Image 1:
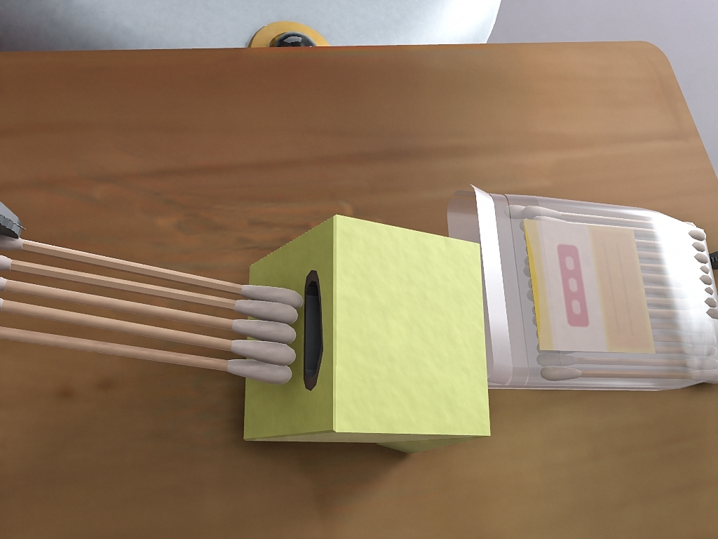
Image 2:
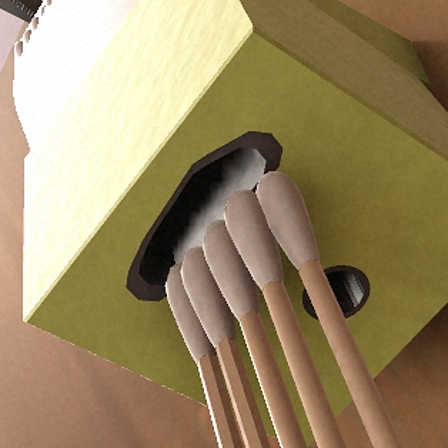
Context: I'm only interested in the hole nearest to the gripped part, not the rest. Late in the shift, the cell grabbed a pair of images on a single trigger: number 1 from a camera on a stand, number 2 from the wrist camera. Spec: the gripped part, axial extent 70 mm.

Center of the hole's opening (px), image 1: (313, 328)
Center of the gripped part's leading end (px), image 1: (298, 337)
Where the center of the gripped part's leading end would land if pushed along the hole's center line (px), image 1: (310, 338)

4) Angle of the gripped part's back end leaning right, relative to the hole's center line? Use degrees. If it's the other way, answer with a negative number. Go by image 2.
1
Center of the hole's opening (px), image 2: (195, 215)
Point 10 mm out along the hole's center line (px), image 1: (270, 323)
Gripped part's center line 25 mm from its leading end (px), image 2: (282, 408)
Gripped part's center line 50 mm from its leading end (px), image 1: (44, 291)

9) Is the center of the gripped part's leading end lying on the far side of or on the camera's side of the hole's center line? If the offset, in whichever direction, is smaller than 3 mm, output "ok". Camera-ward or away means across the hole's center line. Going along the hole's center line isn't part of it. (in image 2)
ok
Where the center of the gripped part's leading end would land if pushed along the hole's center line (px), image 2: (214, 207)

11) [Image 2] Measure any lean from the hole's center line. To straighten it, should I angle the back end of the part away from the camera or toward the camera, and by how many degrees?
Toward the camera, 12 degrees

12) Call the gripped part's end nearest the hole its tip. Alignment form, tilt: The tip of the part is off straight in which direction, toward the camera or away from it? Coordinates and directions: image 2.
The tip is off straight by 12° toward the camera.
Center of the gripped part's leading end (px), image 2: (218, 220)

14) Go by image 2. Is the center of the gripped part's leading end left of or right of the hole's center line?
Right

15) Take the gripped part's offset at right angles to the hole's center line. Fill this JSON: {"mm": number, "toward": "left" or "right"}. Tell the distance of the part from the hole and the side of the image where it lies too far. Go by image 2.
{"mm": 2.4, "toward": "right"}
